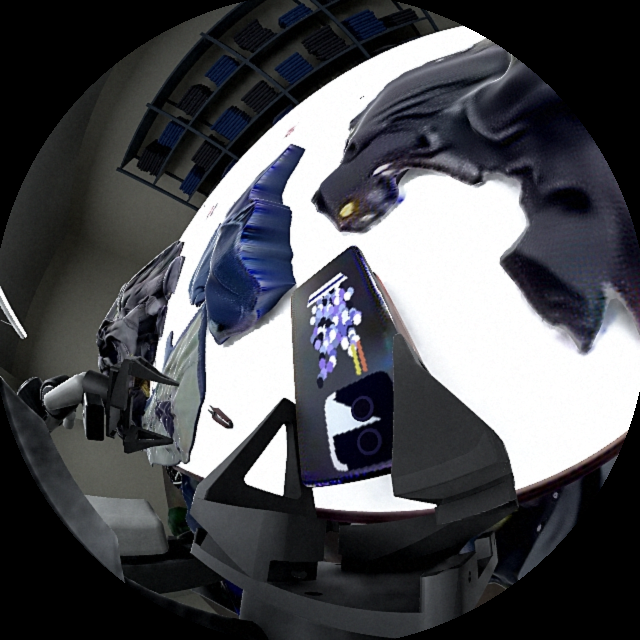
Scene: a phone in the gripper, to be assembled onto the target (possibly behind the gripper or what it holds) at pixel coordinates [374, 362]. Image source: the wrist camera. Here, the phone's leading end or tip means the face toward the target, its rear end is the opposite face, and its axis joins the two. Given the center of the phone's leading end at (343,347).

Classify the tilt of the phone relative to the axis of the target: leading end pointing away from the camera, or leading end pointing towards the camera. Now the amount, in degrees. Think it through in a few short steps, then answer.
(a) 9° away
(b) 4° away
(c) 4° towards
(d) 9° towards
Leading end at (343,347)
10 mm back along its center line: (333,341)
If it were straight, that would be at (334,345)
The difference has a component of 1.9 px away from the camera
At about 1.3 px/mm, that's 1.9 / 1.3 = 1.5 mm
Its rear end leans asin(1.5 / 10) = 9° that way, so its leading end points towards the camera
Answer: d

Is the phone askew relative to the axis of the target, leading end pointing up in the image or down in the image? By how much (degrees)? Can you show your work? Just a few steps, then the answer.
Leading end at (343,347)
10 mm back along its center line: (333,341)
If it were straight, that would be at (334,345)
The difference has a component of 2.9 px up in the image
At about 1.64 px/mm, that's 2.9 / 1.64 = 1.8 mm
Its rear end leans asin(1.8 / 10) = 10° that way, so its leading end points down in the image
Answer: 10° down

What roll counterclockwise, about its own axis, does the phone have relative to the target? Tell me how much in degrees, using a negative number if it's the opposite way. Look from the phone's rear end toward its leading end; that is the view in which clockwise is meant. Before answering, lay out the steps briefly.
Across its leading end, its midline runs from (301,372) to (394,316)
Matched to the target, that would run from (301,372) to (394,316)
So it's rolled about 0°
Answer: 0

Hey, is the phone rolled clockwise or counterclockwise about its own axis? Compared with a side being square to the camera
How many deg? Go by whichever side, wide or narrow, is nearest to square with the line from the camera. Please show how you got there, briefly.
Across its leading end, its midline runs from (301,372) to (394,316)
Square to the camera, that would run from (311,396) to (374,298)
So it's rolled about 35° clockwise
Answer: 35° clockwise

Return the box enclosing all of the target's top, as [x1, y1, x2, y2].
[318, 268, 452, 467]

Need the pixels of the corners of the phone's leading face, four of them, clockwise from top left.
(296,298), (360,248), (446,455), (312,488)

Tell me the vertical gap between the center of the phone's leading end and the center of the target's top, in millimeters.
49.2

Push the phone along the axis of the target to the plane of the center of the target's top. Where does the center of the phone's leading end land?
(375,358)
